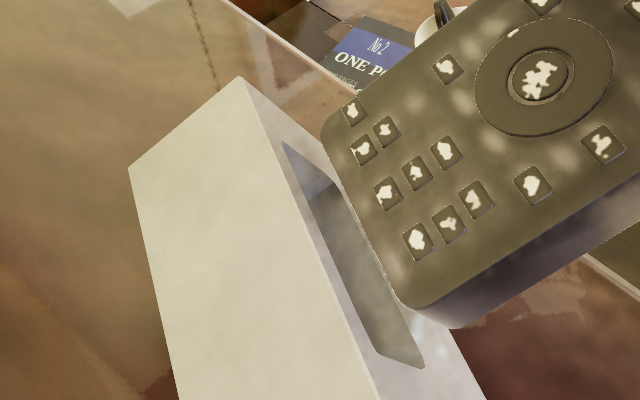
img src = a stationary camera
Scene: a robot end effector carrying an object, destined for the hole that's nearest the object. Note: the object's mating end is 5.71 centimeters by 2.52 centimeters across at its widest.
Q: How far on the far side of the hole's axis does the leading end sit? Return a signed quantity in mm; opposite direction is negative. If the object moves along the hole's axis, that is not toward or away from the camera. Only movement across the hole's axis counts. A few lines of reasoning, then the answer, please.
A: Leading end at (376, 228), hole at (351, 249)
Gap along the axis ≈ 7.4 mm
Pushed straight in, it lands at (352, 245)
Its miss has a component of 3.3 px further from the camera
Scale that way ≈ 1.11 px/mm
Offset = 3.3 / 1.11 = 3.0 mm
=> 3.0
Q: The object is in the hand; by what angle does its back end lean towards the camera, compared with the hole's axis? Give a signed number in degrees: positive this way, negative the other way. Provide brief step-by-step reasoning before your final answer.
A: If it were straight, the object would be seen about 78° from end-on
It's seen about 76° from end-on
Its back end leans 78 - 76 = 2° nearer to the camera, so its leading end points further from the camera
=> 2
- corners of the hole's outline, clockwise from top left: (278, 137), (335, 180), (430, 373), (374, 352)
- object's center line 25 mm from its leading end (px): (464, 167)
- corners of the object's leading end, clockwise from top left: (314, 132), (359, 169), (446, 334), (401, 311)
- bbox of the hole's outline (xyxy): [278, 137, 430, 373]
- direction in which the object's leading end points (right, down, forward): [-0.77, 0.57, 0.28]
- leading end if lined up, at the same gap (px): (376, 232)
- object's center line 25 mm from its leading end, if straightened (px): (465, 167)
